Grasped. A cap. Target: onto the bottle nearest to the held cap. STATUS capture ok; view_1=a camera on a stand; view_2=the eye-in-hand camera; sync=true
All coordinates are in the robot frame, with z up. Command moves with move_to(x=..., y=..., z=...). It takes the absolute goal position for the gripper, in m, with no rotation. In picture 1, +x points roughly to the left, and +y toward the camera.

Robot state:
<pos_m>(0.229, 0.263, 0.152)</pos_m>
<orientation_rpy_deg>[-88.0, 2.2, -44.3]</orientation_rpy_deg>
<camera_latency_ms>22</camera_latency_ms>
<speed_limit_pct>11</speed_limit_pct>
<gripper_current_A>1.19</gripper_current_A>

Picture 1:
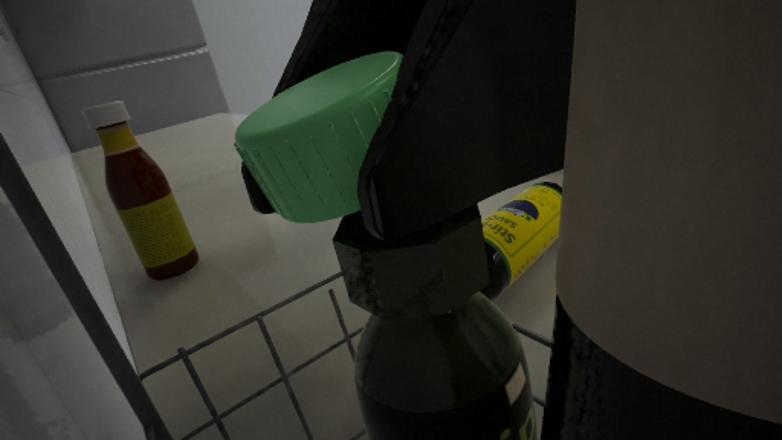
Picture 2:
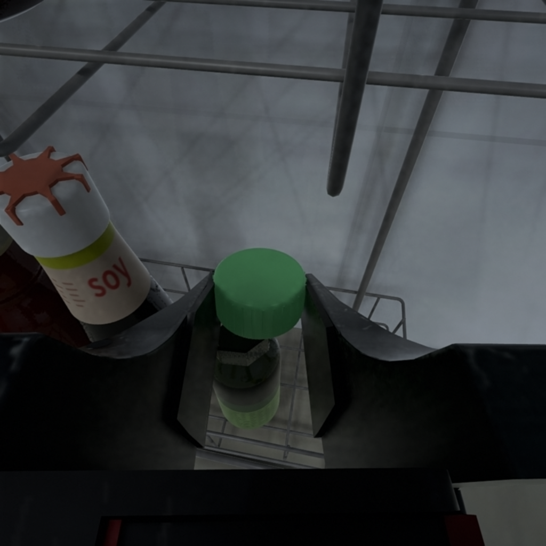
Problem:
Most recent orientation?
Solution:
[-88.0, 2.2, -44.3]
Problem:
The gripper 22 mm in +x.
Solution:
move_to(x=0.251, y=0.263, z=0.152)
